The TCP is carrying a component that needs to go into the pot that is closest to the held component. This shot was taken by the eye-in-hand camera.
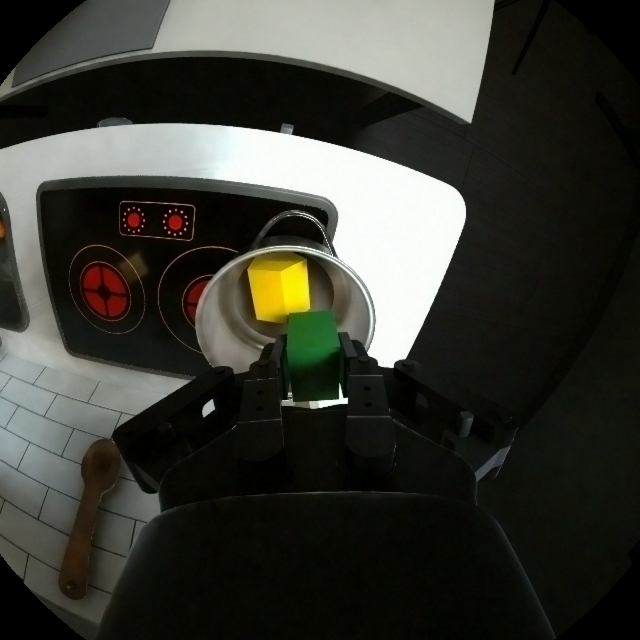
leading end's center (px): (312, 337)
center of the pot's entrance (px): (286, 335)
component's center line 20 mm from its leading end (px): (313, 357)
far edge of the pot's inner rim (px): (294, 394)
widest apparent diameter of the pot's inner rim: 172 px
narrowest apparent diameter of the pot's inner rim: 144 px
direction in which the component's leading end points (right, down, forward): [-0.06, -0.50, 0.86]
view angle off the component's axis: 34.0 deg
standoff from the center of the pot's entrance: 7 mm
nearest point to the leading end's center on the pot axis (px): (286, 341)
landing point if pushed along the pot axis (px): (311, 331)

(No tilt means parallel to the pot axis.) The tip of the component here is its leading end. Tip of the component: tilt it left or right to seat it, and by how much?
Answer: Left by 3.8°
